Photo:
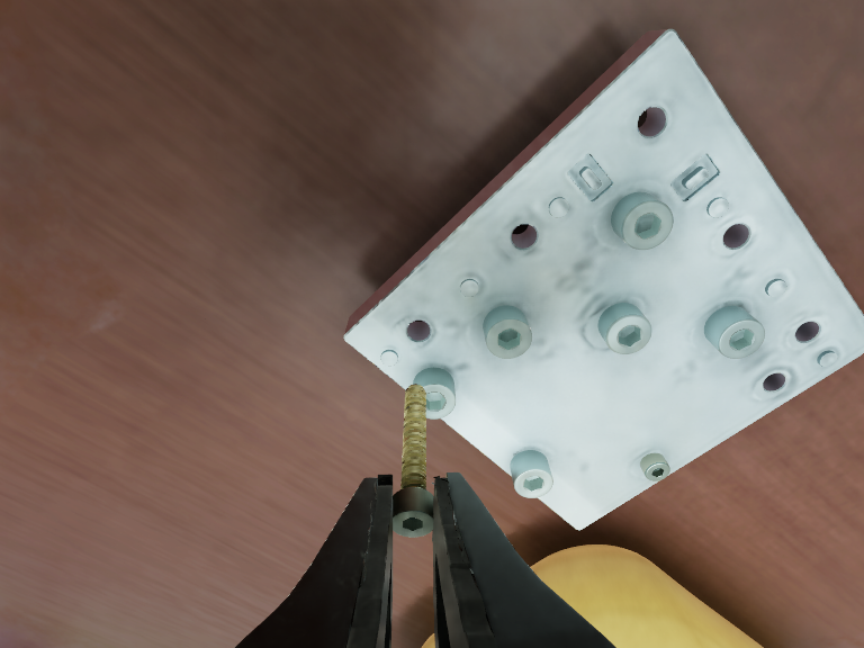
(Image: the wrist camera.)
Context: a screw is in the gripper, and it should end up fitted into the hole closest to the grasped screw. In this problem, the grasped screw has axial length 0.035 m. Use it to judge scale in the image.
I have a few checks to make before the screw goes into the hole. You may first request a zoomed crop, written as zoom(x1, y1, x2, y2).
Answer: zoom(270, 260, 550, 540)
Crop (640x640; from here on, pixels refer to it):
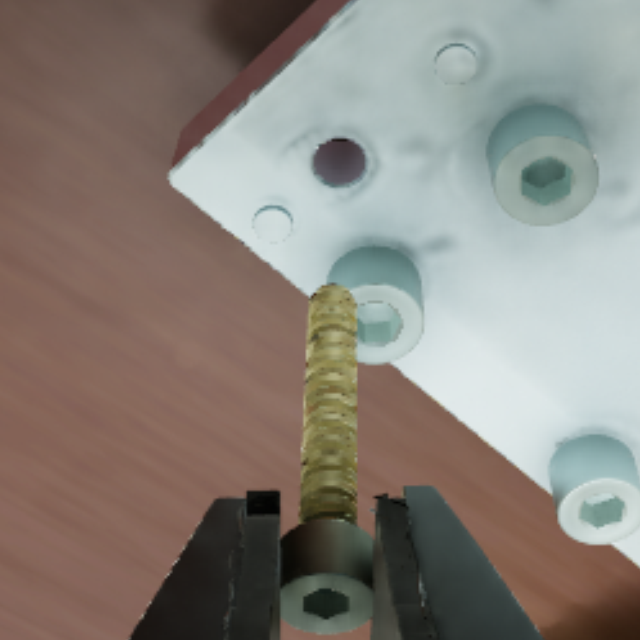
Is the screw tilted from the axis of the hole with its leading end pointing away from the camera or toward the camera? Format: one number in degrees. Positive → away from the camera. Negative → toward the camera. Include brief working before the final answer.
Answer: If it were straight, the screw would be seen about 35° from end-on
It's seen about 43° from end-on
Its back end leans 43 - 35 = 8° away from the camera, so its leading end points toward the camera
So: -8
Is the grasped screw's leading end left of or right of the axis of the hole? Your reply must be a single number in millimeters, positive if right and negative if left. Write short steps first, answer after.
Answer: Leading end at [332, 296], hole at [339, 162]
Gap along the axis ≈ 29.0 mm
Pushed straight in, it lands at [336, 161]
Its miss has a component of 3.5 px left
Scale that way ≈ 8.1 px/mm
Offset = 3.5 / 8.1 = 0.4 mm
So: -0.4
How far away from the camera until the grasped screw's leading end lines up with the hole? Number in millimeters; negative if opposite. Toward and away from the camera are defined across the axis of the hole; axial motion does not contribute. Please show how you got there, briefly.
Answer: Leading end at [332, 296], hole at [339, 162]
Gap along the axis ≈ 29.0 mm
Pushed straight in, it lands at [336, 161]
Its miss has a component of 1.6 px toward the camera
Scale that way ≈ 7.12 px/mm
Offset = 1.6 / 7.12 = 0.2 mm
So: +0.2
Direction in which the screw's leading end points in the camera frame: [-0.01, -0.58, 0.81]
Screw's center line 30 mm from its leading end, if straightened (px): [327, 513]
